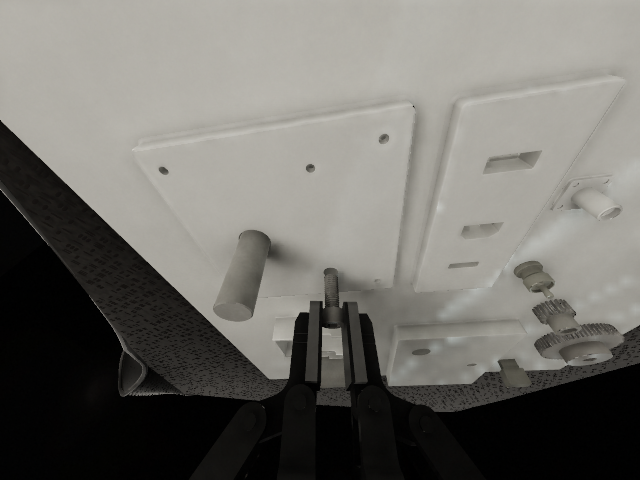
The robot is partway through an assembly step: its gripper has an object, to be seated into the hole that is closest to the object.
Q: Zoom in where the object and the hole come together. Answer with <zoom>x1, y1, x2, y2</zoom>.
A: <zoom>290, 240, 390, 340</zoom>
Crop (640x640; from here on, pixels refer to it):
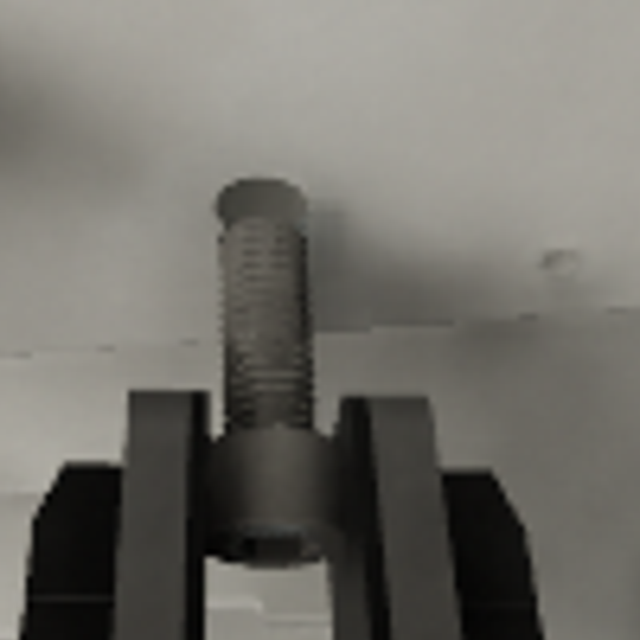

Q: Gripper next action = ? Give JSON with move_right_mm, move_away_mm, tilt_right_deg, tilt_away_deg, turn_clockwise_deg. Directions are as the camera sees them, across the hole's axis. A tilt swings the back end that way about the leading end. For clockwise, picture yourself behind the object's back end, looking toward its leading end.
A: {"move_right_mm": -0.1, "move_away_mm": 1.9, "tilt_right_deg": 0, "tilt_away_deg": -9, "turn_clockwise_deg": 0}

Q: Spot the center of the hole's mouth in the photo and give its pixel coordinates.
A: [261, 207]

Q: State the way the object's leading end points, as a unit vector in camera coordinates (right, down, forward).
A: [0.00, -0.80, 0.60]

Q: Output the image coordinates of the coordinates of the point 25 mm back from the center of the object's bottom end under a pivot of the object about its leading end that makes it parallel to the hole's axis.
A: [271, 487]

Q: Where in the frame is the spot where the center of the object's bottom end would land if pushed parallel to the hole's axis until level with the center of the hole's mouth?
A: [261, 194]
